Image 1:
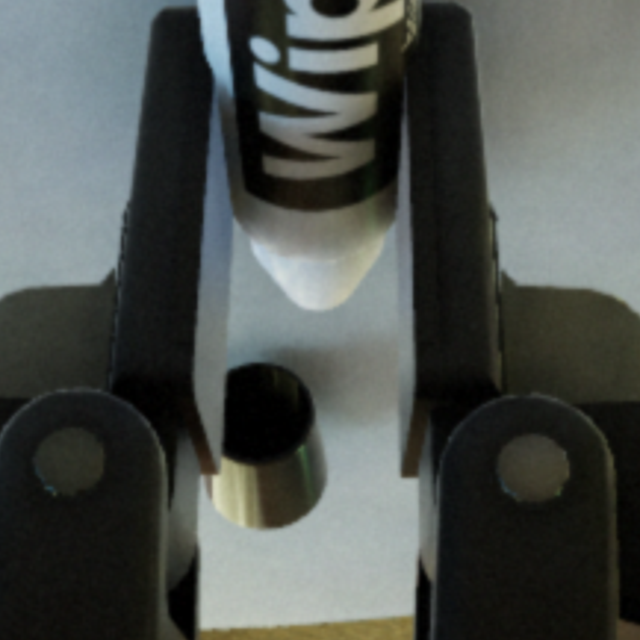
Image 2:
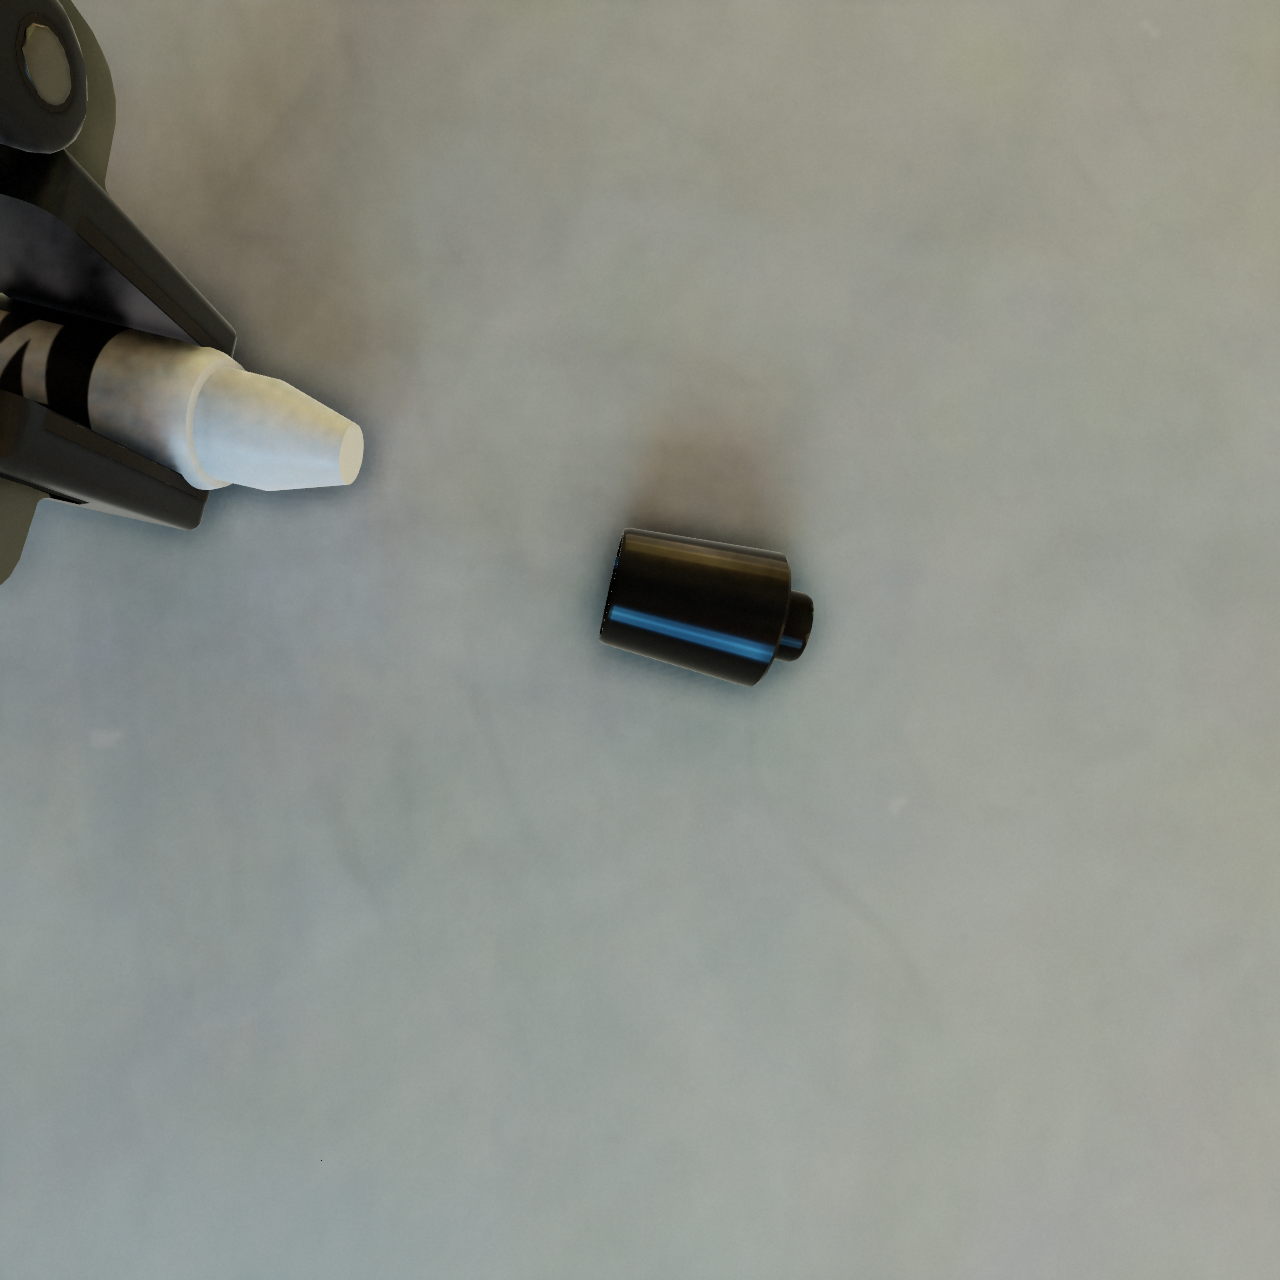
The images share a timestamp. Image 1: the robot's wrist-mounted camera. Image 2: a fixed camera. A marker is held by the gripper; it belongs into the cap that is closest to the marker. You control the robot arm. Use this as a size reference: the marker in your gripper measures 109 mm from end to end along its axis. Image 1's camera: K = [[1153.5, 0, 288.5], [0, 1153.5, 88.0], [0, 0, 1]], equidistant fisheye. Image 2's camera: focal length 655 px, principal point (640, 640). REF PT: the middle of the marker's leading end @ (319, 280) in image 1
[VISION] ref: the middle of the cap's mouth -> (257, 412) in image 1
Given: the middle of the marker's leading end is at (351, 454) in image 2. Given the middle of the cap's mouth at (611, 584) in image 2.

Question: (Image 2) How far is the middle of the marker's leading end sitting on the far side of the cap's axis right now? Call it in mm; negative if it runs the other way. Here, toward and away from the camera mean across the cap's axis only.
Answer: 0.0
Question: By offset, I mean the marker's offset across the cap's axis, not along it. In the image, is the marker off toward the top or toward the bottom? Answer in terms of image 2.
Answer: Top
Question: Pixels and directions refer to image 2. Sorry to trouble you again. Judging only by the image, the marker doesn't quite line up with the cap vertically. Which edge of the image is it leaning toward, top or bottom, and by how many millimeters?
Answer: Top, 9.1 mm
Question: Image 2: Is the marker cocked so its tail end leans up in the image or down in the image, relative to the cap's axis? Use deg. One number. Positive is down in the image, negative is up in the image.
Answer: 0
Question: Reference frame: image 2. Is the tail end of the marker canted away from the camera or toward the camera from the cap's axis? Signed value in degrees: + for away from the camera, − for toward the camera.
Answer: 0
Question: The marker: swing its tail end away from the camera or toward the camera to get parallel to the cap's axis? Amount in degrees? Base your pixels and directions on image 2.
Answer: 0°
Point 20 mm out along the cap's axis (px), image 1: (249, 343)
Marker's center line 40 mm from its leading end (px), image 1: (311, 31)
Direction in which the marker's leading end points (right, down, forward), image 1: [0.04, 0.66, 0.75]
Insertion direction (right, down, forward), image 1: [0.03, 0.67, 0.74]
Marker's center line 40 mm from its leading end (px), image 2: (33, 379)
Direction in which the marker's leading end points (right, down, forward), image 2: [0.97, 0.21, 0.10]
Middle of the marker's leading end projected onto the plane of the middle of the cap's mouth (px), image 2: (626, 520)
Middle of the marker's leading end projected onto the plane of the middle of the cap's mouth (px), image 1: (321, 421)
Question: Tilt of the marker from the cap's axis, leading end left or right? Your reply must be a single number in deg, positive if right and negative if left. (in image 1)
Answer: 0
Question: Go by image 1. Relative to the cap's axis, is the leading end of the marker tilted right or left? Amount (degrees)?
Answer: 0°
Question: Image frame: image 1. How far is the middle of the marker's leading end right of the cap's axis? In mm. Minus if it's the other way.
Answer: 8.8
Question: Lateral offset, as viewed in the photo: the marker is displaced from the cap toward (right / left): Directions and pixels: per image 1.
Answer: Right
